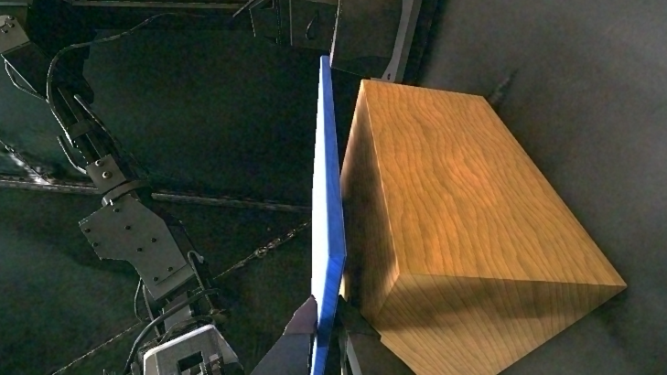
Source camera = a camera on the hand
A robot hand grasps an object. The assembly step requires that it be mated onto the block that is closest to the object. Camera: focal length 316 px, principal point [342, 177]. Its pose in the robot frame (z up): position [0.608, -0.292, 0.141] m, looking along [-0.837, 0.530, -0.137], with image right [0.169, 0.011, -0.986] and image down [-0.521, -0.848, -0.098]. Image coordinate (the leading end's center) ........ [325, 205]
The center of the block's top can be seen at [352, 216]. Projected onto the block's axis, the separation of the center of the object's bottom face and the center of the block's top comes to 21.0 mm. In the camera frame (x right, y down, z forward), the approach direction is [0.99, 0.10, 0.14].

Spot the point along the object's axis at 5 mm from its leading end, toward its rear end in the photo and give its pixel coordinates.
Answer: [317, 205]

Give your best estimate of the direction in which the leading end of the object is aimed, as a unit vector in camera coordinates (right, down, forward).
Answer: [0.99, 0.04, 0.12]

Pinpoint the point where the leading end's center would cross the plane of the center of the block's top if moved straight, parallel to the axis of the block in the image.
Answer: [358, 208]

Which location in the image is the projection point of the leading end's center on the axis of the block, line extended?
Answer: [322, 214]

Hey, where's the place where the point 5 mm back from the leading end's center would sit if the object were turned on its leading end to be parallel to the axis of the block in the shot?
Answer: [317, 204]

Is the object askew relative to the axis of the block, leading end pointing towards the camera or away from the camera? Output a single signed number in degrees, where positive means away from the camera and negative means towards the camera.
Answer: -2

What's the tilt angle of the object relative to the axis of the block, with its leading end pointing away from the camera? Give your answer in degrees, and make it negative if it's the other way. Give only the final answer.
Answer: -2

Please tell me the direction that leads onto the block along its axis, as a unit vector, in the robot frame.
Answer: [0.00, 0.00, -1.00]

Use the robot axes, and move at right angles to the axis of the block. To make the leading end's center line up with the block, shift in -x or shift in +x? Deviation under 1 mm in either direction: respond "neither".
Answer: -x

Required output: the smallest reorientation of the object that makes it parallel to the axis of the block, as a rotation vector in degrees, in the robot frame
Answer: [-2, 3, 0]

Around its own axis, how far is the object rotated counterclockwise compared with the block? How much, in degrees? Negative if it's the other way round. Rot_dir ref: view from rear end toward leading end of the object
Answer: +1

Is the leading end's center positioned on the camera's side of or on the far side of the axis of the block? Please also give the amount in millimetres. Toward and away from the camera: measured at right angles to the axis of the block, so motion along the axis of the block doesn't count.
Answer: Can't tell exactly from this view: probably between 32.0 mm to the camera's side and 16.0 mm to the camera's side. I'd look again from closer, or from another side.

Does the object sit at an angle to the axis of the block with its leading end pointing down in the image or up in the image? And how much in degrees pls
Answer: up, 3 degrees

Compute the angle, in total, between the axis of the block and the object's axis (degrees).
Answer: 4 degrees
